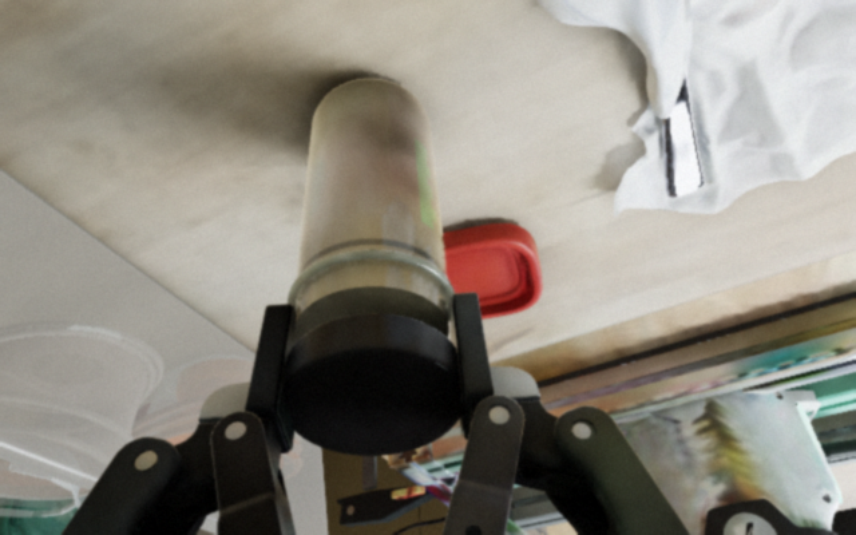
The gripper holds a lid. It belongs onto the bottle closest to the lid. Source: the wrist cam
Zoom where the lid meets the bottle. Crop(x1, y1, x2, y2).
crop(270, 170, 550, 450)
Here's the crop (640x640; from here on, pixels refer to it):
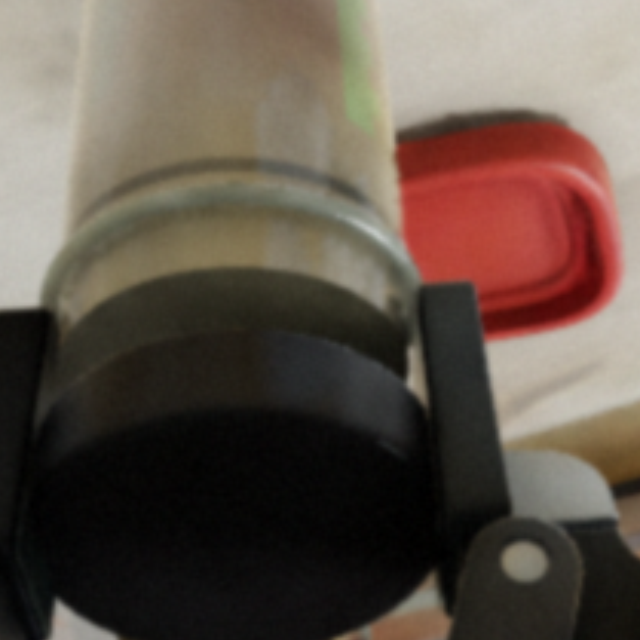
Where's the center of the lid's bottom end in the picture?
(239, 467)
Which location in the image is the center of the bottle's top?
(235, 377)
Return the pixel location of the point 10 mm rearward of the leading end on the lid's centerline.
(238, 535)
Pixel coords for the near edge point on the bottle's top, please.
(234, 265)
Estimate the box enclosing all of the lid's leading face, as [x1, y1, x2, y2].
[33, 327, 438, 582]
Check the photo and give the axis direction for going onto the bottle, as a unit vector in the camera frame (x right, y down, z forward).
[-0.07, -0.75, 0.65]
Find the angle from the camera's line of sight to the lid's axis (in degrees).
52
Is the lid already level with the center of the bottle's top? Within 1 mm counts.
no
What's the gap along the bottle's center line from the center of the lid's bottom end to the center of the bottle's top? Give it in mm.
11.5 mm
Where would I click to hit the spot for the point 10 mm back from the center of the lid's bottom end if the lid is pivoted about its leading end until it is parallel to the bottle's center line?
(239, 541)
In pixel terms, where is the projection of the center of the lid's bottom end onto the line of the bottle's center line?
(235, 455)
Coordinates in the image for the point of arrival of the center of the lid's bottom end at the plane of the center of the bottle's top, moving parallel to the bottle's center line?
(238, 389)
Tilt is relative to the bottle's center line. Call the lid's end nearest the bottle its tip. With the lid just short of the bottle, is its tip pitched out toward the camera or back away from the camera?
Back away from the camera
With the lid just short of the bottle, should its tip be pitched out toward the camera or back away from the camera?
Out toward the camera
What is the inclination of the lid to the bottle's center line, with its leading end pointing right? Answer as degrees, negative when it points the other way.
1
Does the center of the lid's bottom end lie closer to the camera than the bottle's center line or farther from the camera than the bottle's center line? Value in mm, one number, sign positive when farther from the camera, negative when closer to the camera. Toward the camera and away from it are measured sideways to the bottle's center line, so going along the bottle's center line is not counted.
2.9
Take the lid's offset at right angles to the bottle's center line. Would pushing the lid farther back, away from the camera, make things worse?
Yes
